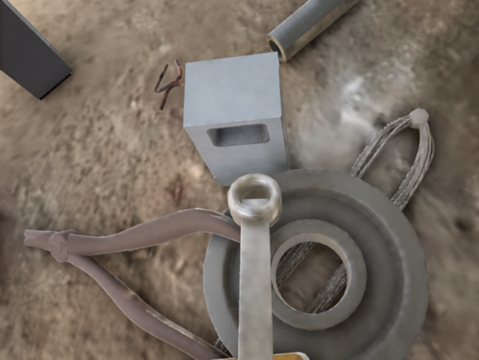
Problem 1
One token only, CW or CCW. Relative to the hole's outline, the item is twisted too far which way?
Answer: CW
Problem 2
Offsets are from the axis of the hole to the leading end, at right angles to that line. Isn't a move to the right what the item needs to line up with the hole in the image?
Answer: No
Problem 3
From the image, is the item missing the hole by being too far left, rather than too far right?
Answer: No
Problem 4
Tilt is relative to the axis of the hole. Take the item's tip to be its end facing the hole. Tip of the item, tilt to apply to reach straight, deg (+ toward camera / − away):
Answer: 16.7°
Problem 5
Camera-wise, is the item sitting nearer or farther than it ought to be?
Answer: farther
